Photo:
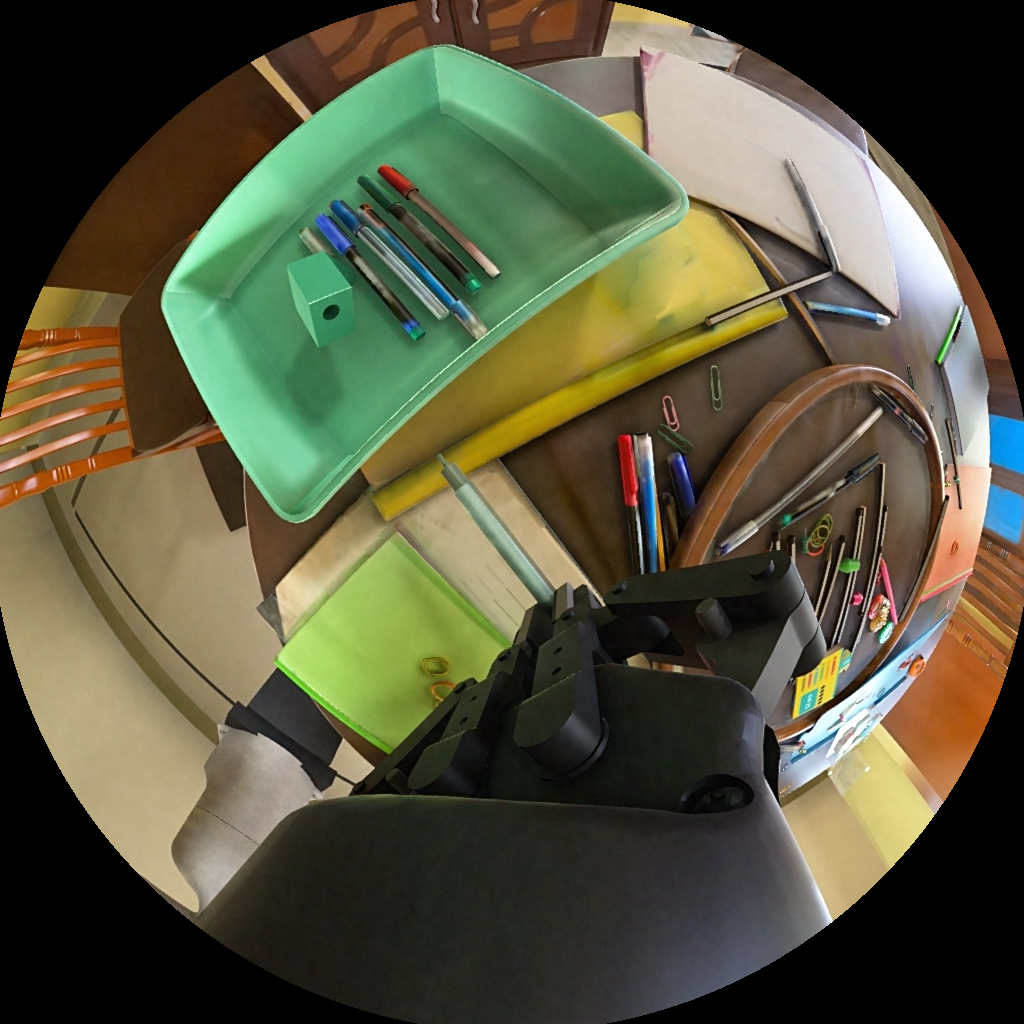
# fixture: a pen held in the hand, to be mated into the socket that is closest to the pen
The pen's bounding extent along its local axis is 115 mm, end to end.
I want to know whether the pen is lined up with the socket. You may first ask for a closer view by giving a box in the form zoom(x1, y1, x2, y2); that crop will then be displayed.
zoom(270, 250, 620, 600)
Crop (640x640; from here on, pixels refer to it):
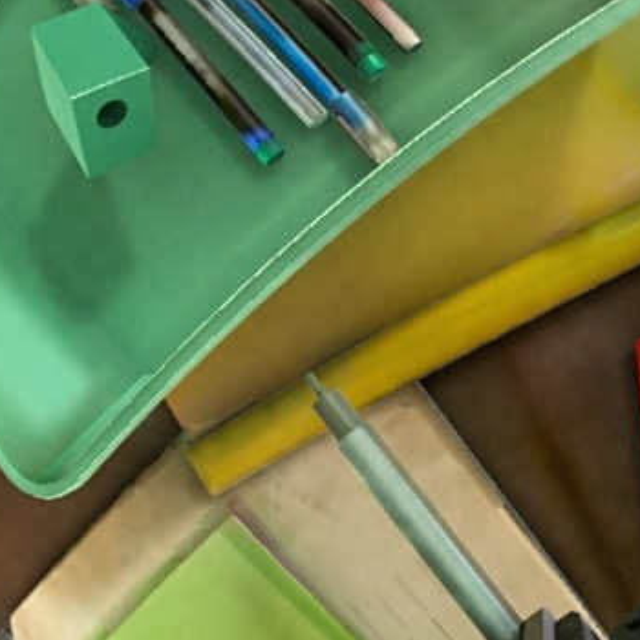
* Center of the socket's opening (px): (112, 114)
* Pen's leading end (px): (306, 373)
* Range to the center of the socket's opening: 20.8 cm
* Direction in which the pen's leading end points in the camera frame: [-0.61, -0.79, 0.02]
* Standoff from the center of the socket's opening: 101.5 mm
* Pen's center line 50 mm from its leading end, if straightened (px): (432, 546)
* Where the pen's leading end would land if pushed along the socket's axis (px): (132, 122)
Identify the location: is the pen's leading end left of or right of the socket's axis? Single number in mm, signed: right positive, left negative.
3.6
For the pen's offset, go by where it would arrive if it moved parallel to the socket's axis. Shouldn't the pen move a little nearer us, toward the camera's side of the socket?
Yes
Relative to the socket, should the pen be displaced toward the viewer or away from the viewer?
Toward the viewer
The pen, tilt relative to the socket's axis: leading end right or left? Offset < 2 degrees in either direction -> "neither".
neither
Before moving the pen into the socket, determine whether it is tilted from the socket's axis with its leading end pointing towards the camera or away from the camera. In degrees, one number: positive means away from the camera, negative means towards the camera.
-4
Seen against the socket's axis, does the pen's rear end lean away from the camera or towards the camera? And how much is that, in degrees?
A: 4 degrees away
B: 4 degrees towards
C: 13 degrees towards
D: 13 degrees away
A
